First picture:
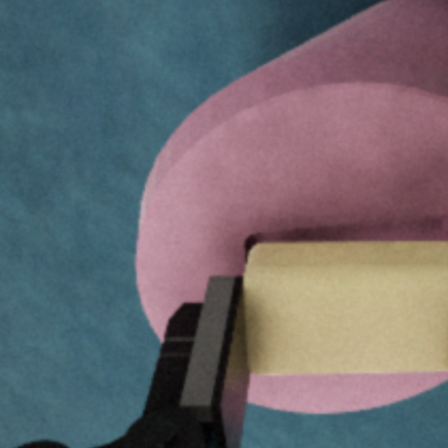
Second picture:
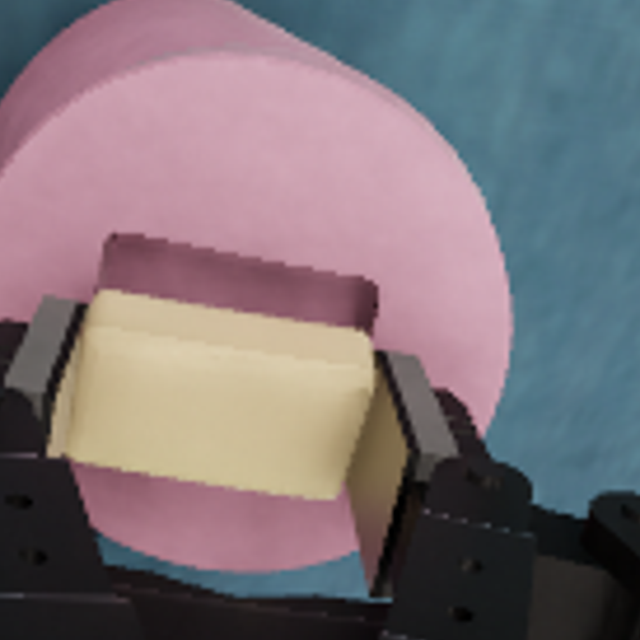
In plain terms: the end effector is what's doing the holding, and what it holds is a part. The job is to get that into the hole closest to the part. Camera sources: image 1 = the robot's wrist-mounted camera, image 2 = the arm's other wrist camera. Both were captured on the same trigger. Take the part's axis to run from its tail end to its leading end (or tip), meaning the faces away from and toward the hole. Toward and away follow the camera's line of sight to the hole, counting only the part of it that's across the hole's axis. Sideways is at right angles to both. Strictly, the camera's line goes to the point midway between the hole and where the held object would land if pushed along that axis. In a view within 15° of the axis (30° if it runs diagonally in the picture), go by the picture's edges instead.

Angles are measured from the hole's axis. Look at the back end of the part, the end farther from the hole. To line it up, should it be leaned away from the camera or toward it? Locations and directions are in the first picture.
Away
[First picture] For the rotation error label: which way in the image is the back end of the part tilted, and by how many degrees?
Left, 6°
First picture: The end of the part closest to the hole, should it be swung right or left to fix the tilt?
It should be swung left.
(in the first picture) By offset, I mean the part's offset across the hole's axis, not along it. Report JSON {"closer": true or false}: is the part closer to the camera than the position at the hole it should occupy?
{"closer": true}
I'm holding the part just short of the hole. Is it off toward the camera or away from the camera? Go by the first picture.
It's off toward the camera.
